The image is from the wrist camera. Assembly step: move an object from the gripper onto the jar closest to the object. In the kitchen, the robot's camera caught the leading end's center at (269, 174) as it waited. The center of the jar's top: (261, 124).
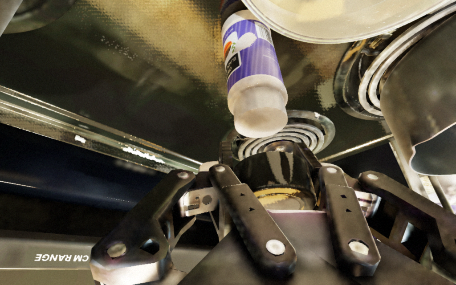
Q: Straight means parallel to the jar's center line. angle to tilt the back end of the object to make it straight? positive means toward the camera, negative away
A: -11°
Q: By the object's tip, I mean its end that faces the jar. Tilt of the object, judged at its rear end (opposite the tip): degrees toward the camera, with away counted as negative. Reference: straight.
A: 11°
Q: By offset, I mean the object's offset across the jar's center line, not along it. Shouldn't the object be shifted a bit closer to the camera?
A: No
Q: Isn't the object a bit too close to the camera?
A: Yes
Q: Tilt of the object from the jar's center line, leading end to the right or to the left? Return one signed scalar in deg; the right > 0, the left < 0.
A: 1
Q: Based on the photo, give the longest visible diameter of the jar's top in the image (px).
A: 54
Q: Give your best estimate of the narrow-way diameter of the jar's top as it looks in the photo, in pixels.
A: 30
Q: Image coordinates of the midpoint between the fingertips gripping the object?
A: (260, 154)
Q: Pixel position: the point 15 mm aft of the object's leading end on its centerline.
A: (272, 198)
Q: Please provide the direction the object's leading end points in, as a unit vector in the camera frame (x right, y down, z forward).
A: [-0.01, -0.76, 0.65]
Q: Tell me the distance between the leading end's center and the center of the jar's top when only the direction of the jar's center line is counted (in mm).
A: 44.1
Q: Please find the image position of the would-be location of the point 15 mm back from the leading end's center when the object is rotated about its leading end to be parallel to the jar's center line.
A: (273, 200)
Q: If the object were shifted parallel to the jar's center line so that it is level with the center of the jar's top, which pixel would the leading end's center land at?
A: (259, 114)
